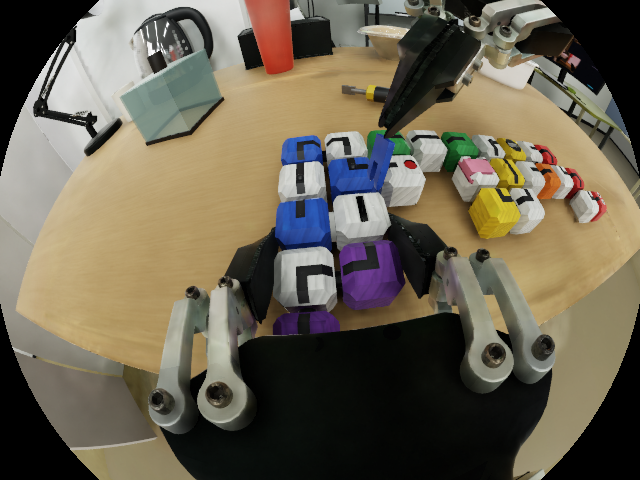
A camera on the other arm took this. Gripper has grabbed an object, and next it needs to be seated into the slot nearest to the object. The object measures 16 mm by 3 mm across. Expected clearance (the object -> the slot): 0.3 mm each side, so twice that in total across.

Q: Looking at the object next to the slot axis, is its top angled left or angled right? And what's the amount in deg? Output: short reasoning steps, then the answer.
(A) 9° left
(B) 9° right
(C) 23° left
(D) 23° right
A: Lower end at [372, 183]
20 mm back along its center line: [384, 142]
If it were straight, that would be at [376, 148]
The difference has a component of 7.7 px right
At about 2.42 px/mm, that's 7.7 / 2.42 = 3.2 mm
Its top leans asin(3.2 / 20) = 9° that way, so its lower end points left
=> B
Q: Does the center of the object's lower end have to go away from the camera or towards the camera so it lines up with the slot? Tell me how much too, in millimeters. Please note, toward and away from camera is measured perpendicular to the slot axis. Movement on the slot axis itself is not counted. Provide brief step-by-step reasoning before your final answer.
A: Lower end at [372, 183], slot at [361, 207]
Gap along the axis ≈ 17.0 mm
Pushed straight in, it lands at [369, 207]
Its miss has a component of 1.5 px away from the camera
Scale that way ≈ 1.49 px/mm
Offset = 1.5 / 1.49 = 1.0 mm
=> 1.0 mm towards
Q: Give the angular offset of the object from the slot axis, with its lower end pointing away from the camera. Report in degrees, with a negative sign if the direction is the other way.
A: -23
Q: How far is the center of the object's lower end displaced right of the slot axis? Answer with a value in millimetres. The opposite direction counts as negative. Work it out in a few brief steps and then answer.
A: Lower end at [372, 183], slot at [361, 207]
Gap along the axis ≈ 17.0 mm
Pushed straight in, it lands at [369, 207]
Its miss has a component of 7.9 px right
Scale that way ≈ 1.93 px/mm
Offset = 7.9 / 1.93 = 4.1 mm
=> 4.1
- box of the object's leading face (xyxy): [366, 177, 380, 191]
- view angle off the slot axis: 39°
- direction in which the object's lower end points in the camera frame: [-0.15, 0.78, 0.61]
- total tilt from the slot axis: 25°
